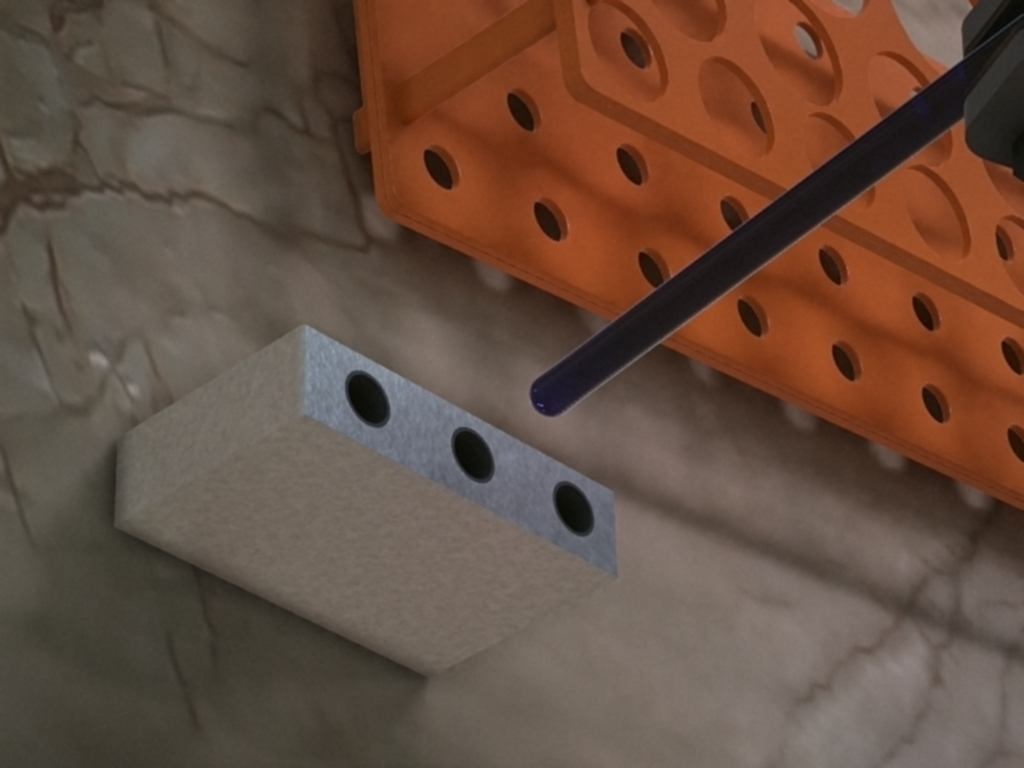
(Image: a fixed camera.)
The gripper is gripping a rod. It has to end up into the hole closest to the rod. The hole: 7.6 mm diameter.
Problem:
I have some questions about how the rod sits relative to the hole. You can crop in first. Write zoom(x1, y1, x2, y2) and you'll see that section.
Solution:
zoom(410, 260, 690, 540)
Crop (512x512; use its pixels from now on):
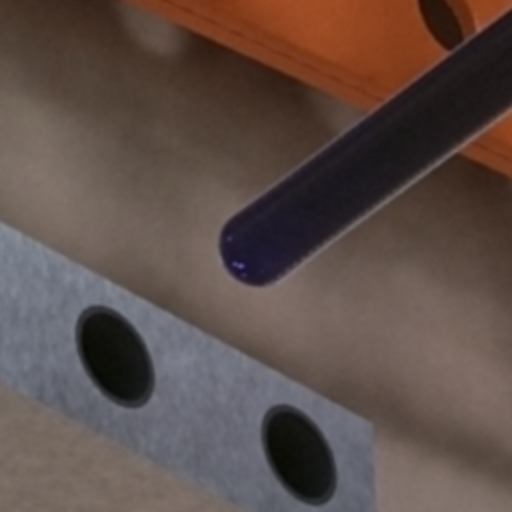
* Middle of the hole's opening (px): (115, 356)
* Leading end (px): (233, 265)
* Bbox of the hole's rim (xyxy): [80, 312, 149, 401]
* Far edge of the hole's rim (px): (139, 342)
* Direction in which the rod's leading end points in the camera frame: [-0.61, 0.46, 0.65]
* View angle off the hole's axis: 54°
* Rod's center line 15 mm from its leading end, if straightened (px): (375, 184)
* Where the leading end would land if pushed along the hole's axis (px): (114, 332)
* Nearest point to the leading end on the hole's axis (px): (235, 289)
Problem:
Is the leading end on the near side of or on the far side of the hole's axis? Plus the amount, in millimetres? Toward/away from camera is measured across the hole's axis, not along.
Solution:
1.5 mm to the far side
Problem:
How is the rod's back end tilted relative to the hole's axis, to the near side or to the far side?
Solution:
Near side
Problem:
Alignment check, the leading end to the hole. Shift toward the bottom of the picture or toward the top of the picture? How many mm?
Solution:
1.7 mm down
